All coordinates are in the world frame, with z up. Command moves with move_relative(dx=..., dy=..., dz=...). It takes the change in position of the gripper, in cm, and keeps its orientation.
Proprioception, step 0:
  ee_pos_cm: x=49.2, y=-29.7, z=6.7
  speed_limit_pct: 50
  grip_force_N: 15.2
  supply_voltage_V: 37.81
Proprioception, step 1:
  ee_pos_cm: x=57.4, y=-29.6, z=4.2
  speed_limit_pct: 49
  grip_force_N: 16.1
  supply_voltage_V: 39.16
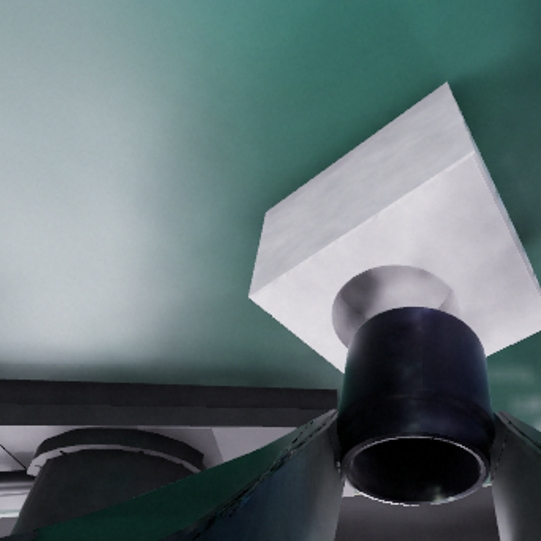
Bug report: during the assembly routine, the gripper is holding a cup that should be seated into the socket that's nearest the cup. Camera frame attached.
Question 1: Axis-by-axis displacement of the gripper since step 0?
x=8.2, y=0.1, z=-2.5
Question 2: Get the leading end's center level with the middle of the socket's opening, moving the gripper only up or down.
move_relative(dx=0.0, dy=0.0, dz=-2.0)
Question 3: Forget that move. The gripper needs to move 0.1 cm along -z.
move_relative(dx=0.0, dy=0.0, dz=-0.1)
